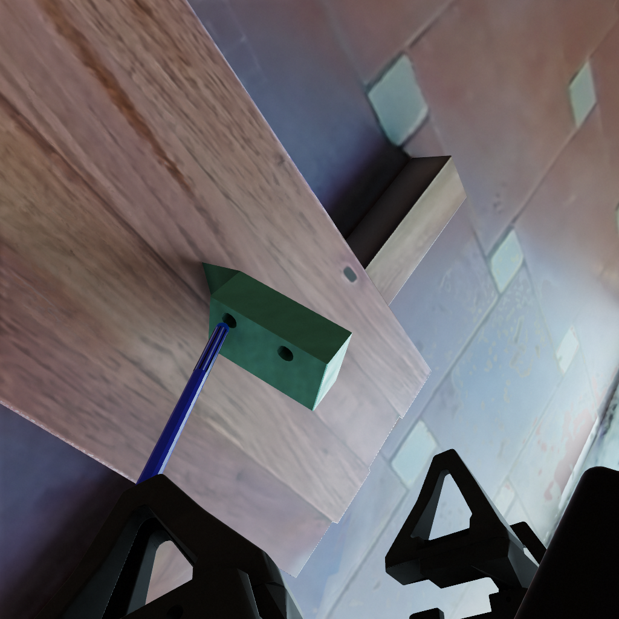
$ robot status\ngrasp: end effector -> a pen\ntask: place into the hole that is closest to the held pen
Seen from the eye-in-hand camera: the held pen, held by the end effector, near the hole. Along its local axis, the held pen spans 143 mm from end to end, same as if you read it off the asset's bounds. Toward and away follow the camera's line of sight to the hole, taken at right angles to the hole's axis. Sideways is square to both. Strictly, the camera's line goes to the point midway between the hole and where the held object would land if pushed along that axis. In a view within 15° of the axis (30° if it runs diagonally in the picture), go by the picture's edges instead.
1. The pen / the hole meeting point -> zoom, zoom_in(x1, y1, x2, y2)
zoom_in(150, 290, 250, 390)
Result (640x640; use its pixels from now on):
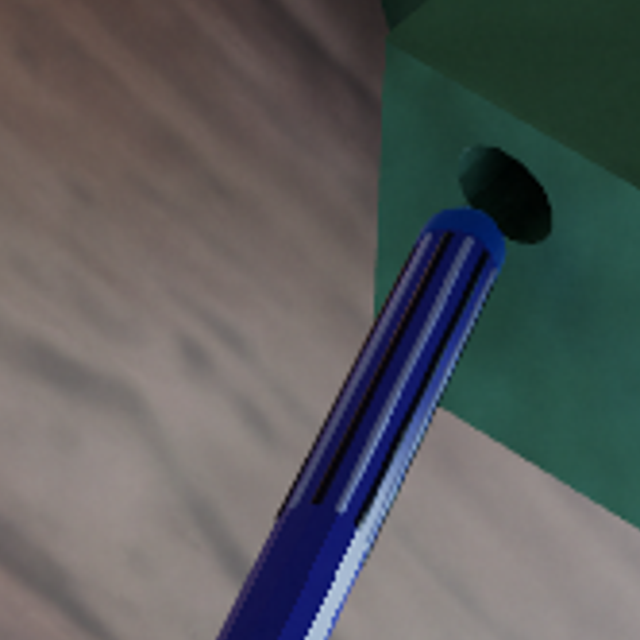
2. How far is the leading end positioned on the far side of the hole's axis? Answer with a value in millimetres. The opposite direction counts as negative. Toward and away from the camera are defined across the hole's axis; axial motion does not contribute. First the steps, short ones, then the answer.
Leading end at (469, 233), hole at (504, 195)
Gap along the axis ≈ 3.4 mm
Pushed straight in, it lands at (496, 209)
Its miss has a component of 16.0 px away from the camera
Scale that way ≈ 7.25 px/mm
Offset = 16.0 / 7.25 = 2.2 mm
=> 2.2
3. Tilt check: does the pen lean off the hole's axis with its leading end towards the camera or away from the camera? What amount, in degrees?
Away, 19°
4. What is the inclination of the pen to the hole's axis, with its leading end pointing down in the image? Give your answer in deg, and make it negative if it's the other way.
-13
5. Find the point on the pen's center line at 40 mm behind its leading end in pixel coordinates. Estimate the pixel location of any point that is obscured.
(306, 570)
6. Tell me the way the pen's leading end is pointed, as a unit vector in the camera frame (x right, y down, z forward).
[0.13, -0.54, 0.83]
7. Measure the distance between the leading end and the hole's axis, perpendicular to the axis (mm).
2.2 mm
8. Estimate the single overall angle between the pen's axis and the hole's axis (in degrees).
24°
